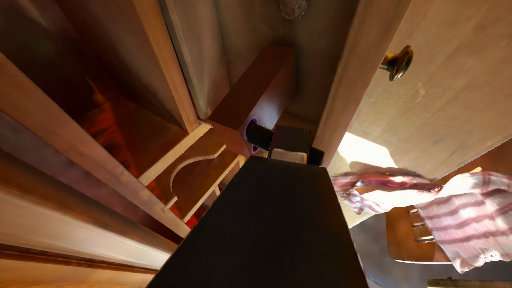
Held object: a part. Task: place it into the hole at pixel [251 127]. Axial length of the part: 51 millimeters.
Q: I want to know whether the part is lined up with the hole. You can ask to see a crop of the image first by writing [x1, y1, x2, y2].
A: [190, 90, 310, 210]
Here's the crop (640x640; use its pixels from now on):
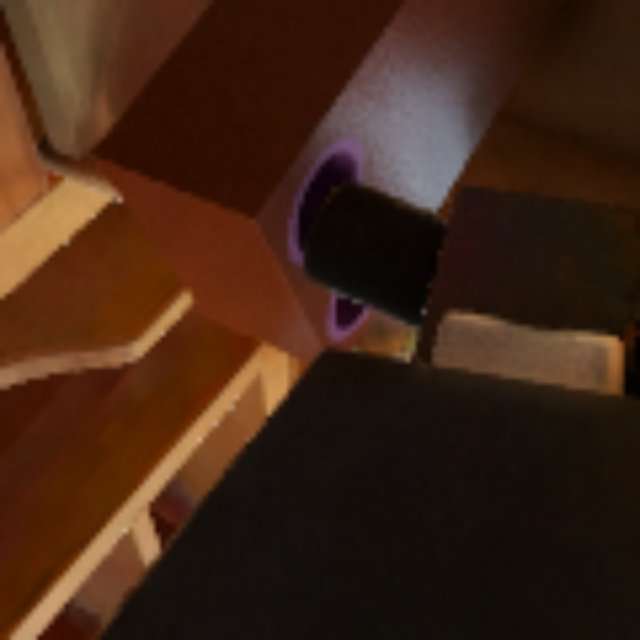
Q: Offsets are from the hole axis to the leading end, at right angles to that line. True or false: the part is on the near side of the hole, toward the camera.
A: True
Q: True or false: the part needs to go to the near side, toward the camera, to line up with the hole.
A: False
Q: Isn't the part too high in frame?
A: No
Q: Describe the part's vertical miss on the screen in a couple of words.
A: Too far down
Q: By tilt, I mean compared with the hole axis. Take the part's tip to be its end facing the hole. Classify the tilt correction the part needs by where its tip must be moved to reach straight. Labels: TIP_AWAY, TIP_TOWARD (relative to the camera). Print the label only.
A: TIP_AWAY
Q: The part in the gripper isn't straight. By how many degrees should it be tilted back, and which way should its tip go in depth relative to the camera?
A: 5°, tip away from the camera
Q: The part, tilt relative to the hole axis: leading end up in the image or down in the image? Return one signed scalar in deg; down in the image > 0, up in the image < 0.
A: -1
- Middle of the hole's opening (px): (327, 202)
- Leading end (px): (327, 228)
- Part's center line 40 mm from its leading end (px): (621, 345)
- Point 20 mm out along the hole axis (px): (452, 248)
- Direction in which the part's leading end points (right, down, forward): [-0.87, -0.36, 0.34]
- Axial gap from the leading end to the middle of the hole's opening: 6 mm
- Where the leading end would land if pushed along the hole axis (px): (291, 214)
